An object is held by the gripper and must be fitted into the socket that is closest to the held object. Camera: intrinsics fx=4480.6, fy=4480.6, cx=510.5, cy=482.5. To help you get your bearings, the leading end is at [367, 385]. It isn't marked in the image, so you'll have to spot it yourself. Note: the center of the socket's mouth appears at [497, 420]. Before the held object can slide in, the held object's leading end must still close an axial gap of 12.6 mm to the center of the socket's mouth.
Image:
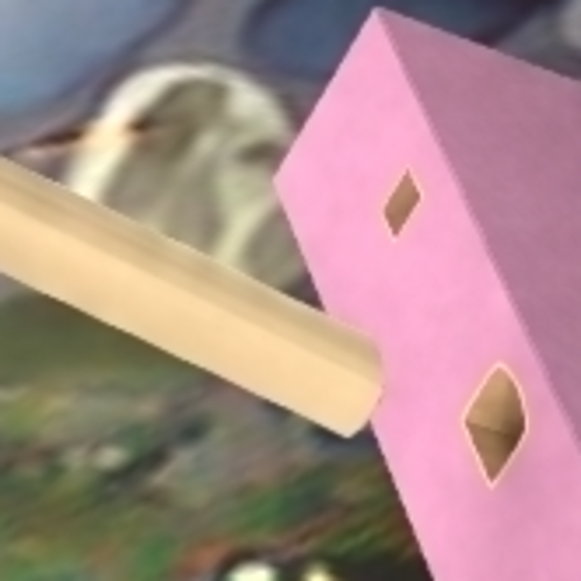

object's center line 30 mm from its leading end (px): [81, 250]
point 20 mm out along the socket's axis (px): [309, 358]
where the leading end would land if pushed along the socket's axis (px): [484, 423]
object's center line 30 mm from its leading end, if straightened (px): [74, 289]

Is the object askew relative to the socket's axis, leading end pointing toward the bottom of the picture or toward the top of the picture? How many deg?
down, 7°

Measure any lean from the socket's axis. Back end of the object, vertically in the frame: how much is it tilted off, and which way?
7°, up

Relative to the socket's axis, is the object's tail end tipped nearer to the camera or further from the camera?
further

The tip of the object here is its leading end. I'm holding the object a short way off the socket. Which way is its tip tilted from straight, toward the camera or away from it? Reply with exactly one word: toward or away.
toward
